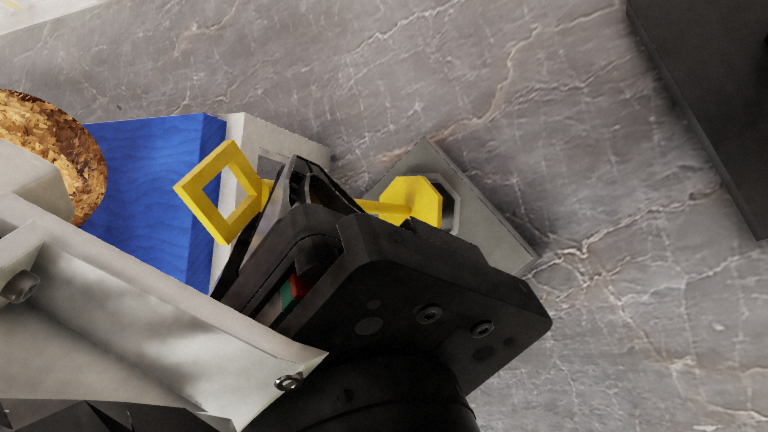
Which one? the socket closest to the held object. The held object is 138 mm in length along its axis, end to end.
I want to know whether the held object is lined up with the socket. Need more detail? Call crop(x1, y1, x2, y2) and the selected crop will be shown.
crop(160, 40, 510, 390)
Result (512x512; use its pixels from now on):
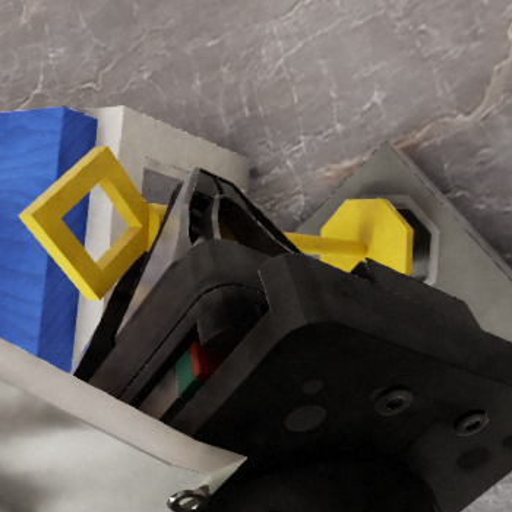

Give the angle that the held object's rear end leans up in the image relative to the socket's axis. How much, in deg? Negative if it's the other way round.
-5

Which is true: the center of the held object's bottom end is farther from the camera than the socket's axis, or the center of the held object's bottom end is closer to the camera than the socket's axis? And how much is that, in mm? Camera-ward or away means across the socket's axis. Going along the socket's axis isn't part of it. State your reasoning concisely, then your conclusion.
Leading end at (368, 250), socket at (380, 253)
Gap along the axis ≈ 4.9 mm
Pushed straight in, it lands at (373, 251)
Its miss has a component of 7.4 px farther from the camera
Scale that way ≈ 2.39 px/mm
Offset = 7.4 / 2.39 = 3.1 mm
Answer: farther, 3.1 mm

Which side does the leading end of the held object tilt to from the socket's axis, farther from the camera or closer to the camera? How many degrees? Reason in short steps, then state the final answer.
Leading end at (368, 250)
50 mm back along its center line: (286, 242)
If it were straight, that would be at (304, 232)
The difference has a component of 16.5 px farther from the camera
At about 2.73 px/mm, that's 16.5 / 2.73 = 6.0 mm
Its rear end leans asin(6.0 / 50) = 7° that way, so its leading end points closer to the camera
Answer: closer, 7°

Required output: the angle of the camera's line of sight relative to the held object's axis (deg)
32°

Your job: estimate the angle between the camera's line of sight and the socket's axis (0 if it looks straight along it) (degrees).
23°

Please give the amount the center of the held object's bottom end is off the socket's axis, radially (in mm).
3.1 mm
